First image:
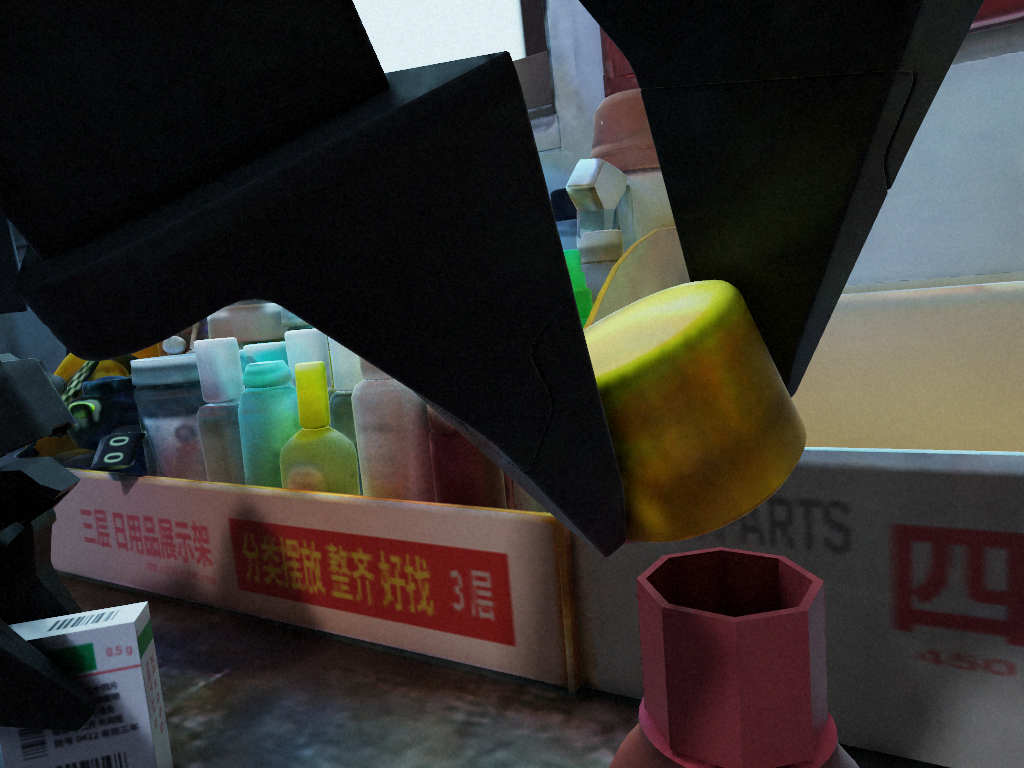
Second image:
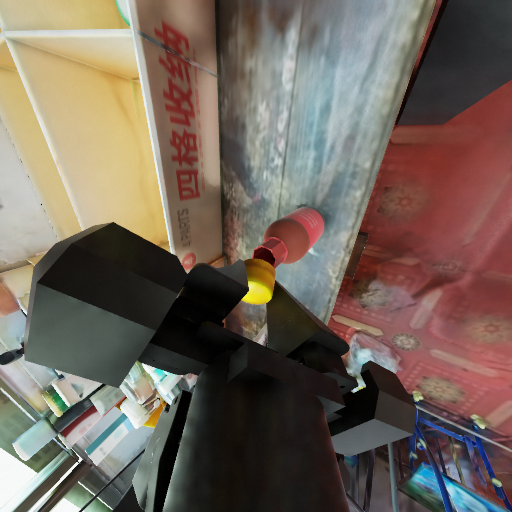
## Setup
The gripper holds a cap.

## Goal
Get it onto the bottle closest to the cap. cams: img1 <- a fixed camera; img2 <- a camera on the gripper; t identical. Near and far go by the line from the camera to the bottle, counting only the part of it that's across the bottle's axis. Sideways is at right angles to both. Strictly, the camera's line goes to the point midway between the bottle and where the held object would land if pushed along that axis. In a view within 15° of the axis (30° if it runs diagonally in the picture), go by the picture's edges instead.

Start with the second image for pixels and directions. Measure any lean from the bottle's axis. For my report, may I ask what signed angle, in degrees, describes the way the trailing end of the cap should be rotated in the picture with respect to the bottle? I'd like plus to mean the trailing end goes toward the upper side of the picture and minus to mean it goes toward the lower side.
+26°
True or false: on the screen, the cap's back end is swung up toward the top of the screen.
False
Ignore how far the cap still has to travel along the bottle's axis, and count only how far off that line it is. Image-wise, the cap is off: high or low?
Low
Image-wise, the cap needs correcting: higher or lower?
Higher
